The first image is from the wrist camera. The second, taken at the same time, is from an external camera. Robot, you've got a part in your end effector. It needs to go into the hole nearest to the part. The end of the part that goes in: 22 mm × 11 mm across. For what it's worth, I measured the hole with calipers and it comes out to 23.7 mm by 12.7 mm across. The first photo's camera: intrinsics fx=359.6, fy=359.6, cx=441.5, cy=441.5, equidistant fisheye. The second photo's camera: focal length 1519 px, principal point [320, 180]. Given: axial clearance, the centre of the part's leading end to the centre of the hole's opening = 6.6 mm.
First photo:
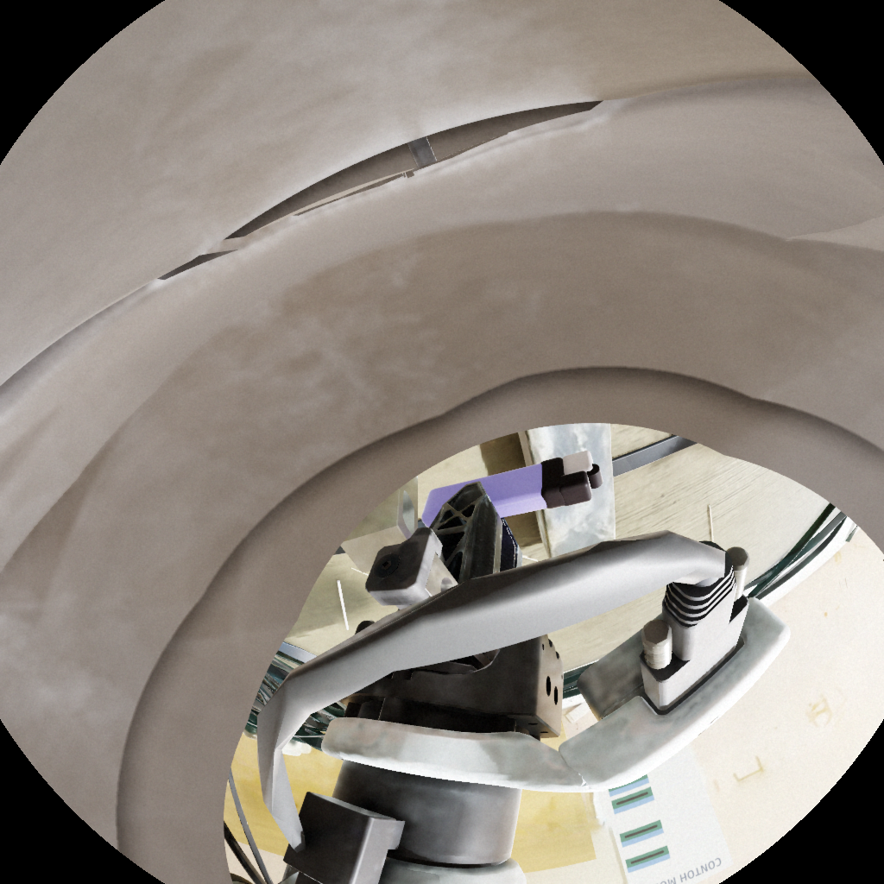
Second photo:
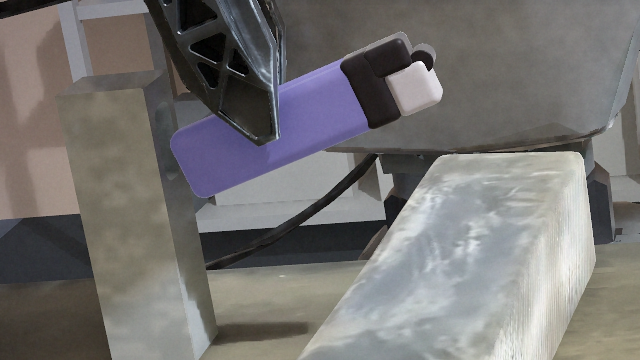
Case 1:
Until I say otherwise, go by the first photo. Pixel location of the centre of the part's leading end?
[427, 510]
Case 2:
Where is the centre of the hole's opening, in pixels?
[408, 512]
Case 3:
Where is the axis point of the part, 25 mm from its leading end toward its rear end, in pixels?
[474, 500]
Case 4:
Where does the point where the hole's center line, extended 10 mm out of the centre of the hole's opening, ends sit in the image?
[428, 505]
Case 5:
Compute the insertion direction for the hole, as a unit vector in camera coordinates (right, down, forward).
[-0.93, 0.34, 0.13]
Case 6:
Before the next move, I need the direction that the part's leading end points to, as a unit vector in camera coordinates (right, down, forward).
[-0.87, 0.25, 0.41]
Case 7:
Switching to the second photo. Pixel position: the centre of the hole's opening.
[167, 140]
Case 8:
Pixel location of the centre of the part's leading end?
[183, 167]
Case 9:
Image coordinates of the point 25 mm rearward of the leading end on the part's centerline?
[256, 136]
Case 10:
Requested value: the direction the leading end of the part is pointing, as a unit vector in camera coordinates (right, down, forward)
[-0.89, 0.36, 0.28]
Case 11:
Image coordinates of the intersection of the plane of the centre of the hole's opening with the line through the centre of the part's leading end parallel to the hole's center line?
[163, 169]
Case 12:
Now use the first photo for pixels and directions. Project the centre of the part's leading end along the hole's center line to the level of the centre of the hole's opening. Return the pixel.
[415, 514]
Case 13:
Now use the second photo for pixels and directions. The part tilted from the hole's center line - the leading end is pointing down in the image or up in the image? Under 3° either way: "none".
down
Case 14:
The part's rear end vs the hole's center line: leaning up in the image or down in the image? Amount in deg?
18° up
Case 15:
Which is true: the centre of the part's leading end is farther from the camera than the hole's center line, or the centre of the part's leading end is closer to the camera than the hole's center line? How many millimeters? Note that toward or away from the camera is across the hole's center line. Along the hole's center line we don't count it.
5.2 mm closer
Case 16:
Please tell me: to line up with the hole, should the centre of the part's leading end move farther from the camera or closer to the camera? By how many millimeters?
5.2 mm farther
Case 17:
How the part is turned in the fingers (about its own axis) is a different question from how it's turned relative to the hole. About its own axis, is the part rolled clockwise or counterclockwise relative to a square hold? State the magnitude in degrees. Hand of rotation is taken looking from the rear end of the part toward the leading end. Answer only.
2° counterclockwise
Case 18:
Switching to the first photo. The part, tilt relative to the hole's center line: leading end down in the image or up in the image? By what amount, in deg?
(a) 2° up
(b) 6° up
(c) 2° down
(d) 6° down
b
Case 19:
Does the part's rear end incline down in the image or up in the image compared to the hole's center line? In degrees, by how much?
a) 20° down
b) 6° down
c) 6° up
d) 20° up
b
